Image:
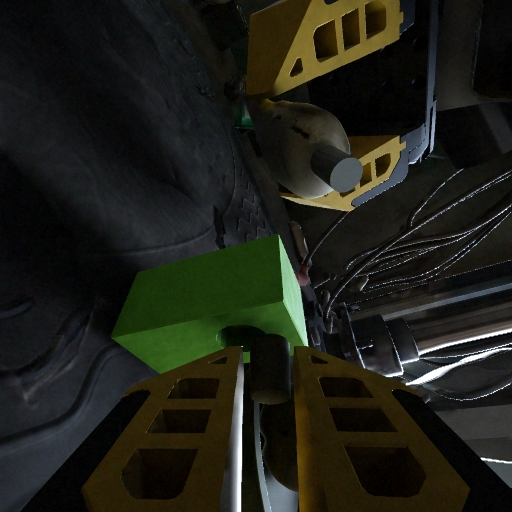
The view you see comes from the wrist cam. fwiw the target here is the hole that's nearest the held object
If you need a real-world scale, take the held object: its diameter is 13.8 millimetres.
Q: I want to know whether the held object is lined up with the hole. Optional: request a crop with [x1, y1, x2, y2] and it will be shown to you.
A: [190, 280, 400, 490]
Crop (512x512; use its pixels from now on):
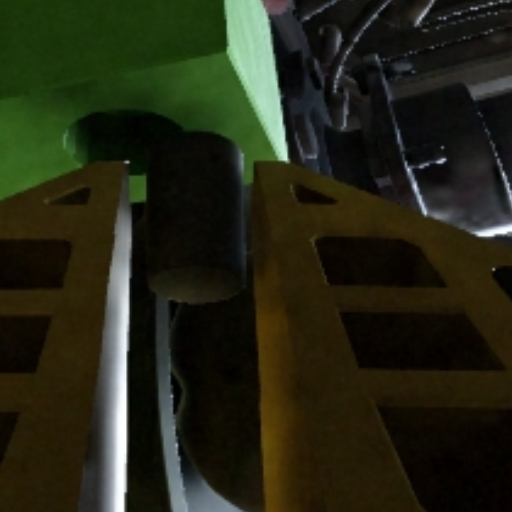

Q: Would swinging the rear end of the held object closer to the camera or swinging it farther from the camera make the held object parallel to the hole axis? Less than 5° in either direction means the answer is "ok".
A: ok

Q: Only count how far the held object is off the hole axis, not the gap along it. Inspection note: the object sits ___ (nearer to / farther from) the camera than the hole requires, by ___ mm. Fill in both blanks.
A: Nearer to, 2.4 mm

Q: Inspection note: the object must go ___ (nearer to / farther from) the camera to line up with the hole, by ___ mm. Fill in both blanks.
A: Farther from, 2.4 mm
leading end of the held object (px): [194, 155]
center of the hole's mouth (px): [126, 144]
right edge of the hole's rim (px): [190, 144]
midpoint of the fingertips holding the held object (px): [190, 182]
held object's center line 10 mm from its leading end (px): [195, 222]
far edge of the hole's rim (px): [128, 175]
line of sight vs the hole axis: 59.9°
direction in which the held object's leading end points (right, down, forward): [0.02, -0.68, 0.74]
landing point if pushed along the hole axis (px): [193, 136]
